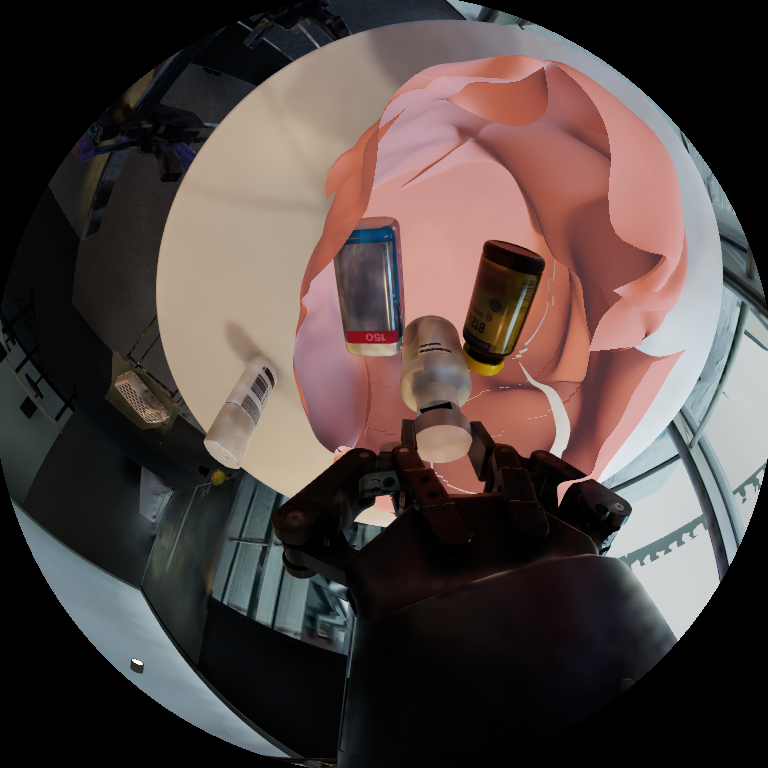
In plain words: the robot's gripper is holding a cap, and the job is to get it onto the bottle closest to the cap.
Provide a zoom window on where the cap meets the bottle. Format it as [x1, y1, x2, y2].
[390, 370, 490, 470]
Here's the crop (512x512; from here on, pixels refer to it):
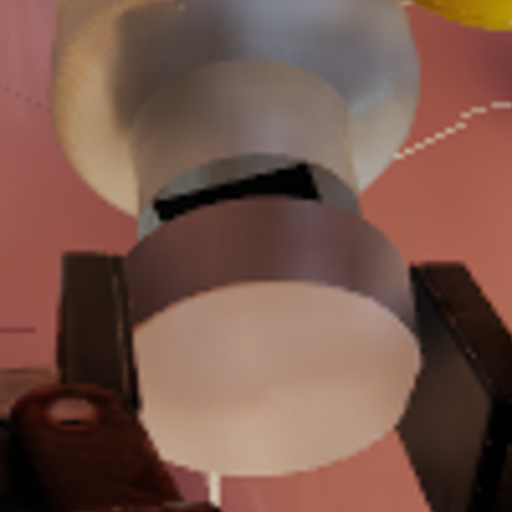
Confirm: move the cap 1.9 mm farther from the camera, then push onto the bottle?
No. Tilt the cap's back end 3.9 degrees farther from the camera, pivoting on its leading end. Then make that move, and push it straight on.
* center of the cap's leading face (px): (258,306)
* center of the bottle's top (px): (250,232)
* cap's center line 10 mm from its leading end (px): (263,368)
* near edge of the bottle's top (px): (242,154)
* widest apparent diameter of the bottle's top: 227 px
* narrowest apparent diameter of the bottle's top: 146 px
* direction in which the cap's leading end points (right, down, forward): [0.09, -0.63, 0.77]
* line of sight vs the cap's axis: 49.1 degrees
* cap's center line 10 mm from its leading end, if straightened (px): (264,371)
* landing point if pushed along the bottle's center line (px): (250,222)
